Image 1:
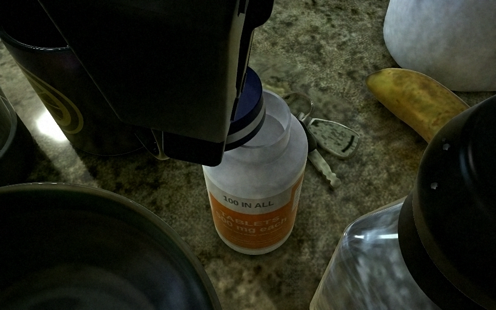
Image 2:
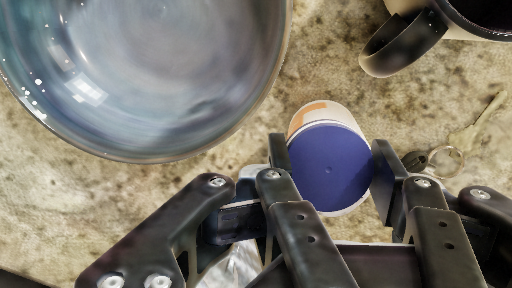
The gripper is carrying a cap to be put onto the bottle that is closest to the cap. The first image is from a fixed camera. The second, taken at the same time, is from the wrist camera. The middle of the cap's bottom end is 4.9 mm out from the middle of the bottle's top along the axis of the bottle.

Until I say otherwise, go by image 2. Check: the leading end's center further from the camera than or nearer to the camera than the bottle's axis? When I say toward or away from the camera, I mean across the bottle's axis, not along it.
nearer
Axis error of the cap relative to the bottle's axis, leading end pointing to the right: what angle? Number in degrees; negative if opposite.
-7
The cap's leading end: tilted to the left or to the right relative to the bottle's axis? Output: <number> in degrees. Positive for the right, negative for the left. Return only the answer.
-7
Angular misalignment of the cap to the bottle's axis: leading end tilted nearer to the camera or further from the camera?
further
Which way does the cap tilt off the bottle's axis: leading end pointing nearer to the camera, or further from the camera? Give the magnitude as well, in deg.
4° further
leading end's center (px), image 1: (216, 115)
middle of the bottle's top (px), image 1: (253, 116)
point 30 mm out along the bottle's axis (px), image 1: (253, 66)
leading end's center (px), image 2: (323, 161)
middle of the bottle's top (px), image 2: (331, 187)
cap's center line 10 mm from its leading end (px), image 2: (327, 167)
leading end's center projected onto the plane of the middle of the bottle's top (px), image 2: (323, 158)
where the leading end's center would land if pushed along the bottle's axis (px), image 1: (217, 122)
